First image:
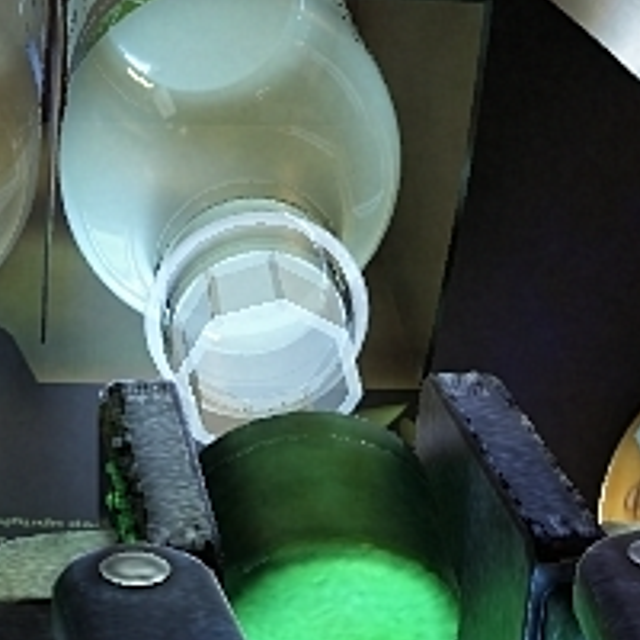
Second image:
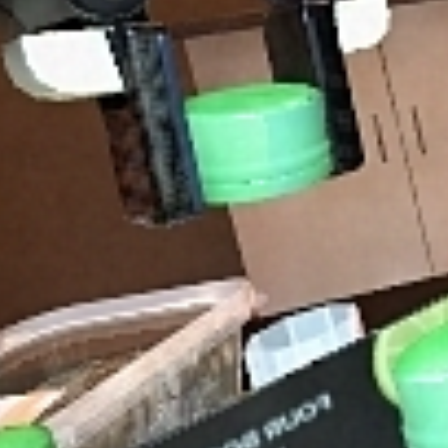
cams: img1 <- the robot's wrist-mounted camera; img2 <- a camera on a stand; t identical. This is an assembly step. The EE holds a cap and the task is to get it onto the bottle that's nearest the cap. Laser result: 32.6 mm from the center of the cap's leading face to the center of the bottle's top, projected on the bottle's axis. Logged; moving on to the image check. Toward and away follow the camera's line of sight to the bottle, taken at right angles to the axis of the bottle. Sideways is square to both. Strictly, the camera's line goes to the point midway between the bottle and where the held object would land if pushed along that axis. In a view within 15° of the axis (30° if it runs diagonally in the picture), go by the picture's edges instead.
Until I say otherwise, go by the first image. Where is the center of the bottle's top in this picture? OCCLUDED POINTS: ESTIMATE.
[268, 384]
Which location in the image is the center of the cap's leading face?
[296, 519]
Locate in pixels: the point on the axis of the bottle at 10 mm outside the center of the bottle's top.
[276, 427]
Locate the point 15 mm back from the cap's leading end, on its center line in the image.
[320, 629]
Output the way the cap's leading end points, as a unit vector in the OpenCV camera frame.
[-0.02, -0.64, 0.77]
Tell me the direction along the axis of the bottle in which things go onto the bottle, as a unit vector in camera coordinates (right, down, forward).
[0.04, -0.51, 0.86]
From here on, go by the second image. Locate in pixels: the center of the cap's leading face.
[258, 179]
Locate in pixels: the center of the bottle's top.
[302, 327]
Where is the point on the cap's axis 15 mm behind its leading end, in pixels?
[250, 109]
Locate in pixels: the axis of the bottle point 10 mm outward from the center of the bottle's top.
[291, 283]
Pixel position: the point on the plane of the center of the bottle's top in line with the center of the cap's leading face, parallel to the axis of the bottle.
[296, 326]
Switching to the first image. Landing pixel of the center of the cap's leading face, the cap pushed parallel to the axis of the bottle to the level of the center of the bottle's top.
[268, 367]
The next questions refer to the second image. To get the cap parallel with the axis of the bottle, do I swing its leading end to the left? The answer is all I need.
No
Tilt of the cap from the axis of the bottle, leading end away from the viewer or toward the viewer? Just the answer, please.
Away
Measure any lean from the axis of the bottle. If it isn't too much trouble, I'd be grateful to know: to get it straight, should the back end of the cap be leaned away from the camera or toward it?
Away
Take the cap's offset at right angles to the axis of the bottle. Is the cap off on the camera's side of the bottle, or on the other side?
the other side
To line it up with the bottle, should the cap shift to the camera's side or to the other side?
the camera's side
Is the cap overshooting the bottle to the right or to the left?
left
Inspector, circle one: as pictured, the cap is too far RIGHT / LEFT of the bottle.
Left
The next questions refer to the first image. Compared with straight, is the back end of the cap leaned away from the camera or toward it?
Away from the camera
